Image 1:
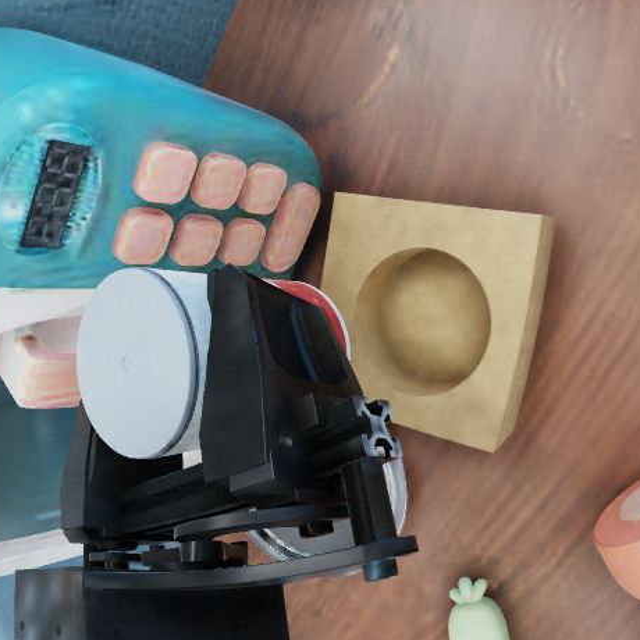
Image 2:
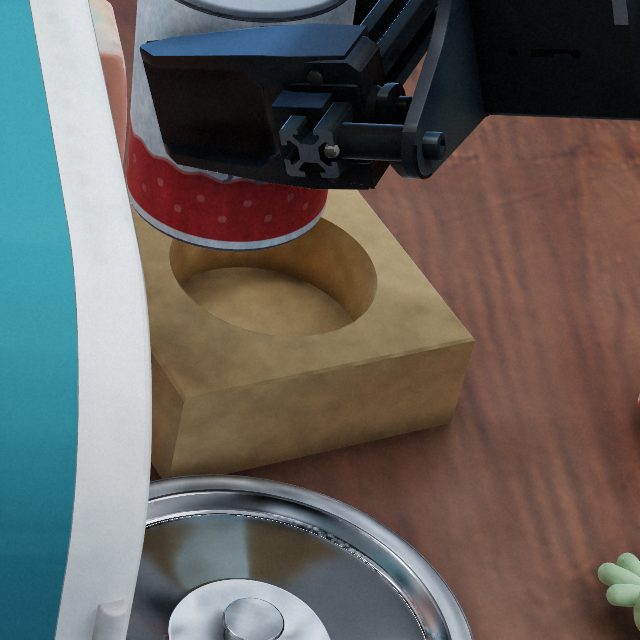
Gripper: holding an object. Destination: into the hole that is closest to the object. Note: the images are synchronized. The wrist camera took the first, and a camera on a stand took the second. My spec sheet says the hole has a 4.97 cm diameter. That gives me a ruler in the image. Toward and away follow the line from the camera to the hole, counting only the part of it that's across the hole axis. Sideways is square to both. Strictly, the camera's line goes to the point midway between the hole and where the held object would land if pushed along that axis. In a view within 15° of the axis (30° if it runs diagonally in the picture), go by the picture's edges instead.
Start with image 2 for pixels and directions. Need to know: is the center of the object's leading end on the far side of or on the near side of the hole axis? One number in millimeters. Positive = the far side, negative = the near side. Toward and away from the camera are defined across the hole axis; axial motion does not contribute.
-23.1

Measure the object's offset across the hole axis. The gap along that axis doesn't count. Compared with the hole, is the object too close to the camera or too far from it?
Too close

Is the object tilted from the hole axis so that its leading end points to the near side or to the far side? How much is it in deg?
Near side, 1°

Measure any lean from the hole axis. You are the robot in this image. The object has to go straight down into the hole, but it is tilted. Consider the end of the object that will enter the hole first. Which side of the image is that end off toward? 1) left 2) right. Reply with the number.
2

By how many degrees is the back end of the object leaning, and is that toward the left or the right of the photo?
4°, toward the left.
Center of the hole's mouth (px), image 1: x=418, y=322
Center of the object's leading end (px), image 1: x=290, y=353
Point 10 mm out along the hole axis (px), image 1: x=406, y=326
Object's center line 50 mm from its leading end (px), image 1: x=158, y=362
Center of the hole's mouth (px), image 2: x=273, y=267
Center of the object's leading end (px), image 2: x=226, y=193
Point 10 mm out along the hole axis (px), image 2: x=281, y=234
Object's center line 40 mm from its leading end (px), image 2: x=242, y=37
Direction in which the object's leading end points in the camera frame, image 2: [-0.11, 0.78, 0.61]
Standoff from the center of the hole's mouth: 35.2 mm
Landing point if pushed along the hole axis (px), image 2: x=202, y=315
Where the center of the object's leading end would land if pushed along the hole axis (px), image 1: x=350, y=339

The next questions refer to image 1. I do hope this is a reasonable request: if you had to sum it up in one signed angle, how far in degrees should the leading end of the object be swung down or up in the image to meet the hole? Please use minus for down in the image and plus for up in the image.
+4°

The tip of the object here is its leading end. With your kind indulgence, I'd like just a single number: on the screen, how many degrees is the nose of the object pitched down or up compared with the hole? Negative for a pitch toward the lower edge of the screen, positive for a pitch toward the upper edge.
-4°
